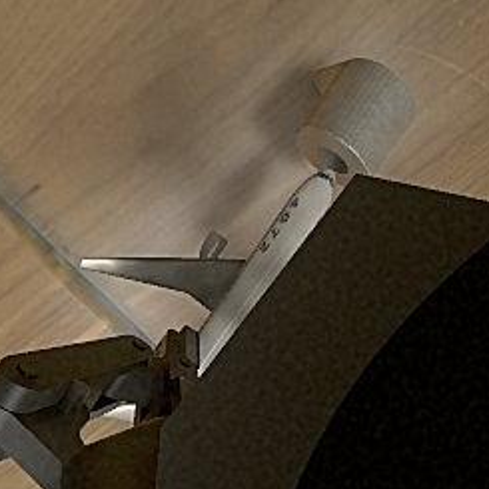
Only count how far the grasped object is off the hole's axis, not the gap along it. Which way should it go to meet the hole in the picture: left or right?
Left

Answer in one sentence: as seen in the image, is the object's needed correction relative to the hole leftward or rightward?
Its needed correction is leftward.

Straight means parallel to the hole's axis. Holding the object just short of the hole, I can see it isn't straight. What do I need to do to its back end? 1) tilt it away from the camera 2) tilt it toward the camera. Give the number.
2
